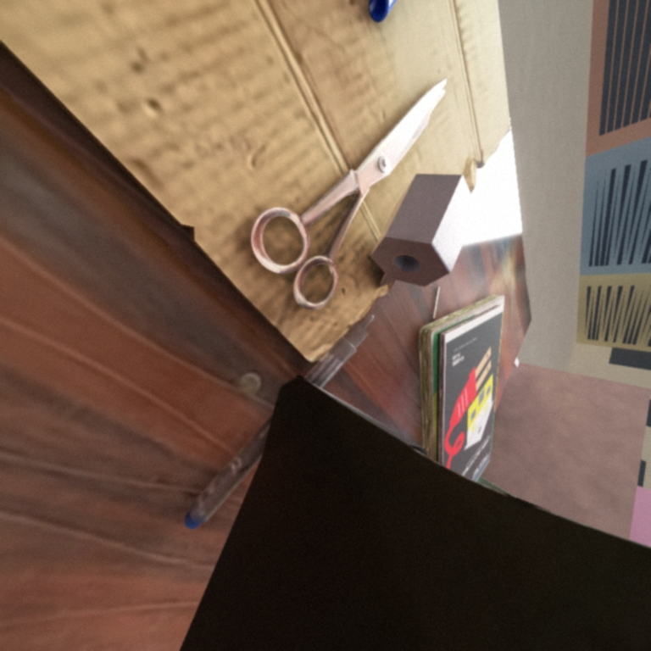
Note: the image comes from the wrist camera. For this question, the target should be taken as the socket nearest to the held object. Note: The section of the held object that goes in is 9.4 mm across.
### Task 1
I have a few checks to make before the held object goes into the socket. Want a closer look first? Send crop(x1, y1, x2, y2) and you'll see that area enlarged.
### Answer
crop(330, 190, 530, 390)
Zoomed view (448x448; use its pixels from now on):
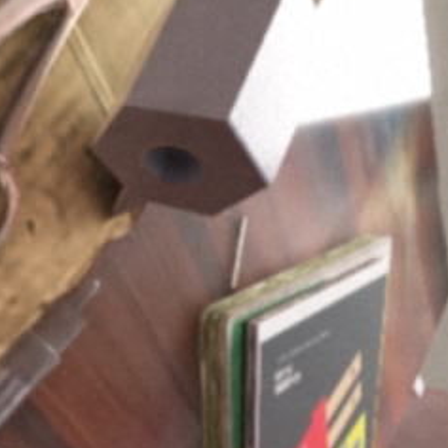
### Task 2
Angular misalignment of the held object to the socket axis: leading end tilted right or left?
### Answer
right
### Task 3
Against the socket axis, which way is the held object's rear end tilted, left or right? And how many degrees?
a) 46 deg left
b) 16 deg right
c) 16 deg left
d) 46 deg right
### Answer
c
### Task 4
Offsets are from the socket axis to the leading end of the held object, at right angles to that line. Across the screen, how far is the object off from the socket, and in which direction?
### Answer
4.0 mm to the left
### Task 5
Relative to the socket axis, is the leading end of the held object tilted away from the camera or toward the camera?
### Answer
toward
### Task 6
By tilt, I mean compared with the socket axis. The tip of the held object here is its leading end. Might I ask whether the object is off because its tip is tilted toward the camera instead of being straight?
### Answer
Yes
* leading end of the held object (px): (96, 281)
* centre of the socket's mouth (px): (172, 166)
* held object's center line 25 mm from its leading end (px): (14, 374)
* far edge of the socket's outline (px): (164, 182)
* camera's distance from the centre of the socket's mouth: 11.4 cm
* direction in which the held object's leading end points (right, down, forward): [0.67, -0.74, 0.07]
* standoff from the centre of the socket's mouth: 30.4 mm
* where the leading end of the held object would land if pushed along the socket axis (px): (155, 158)
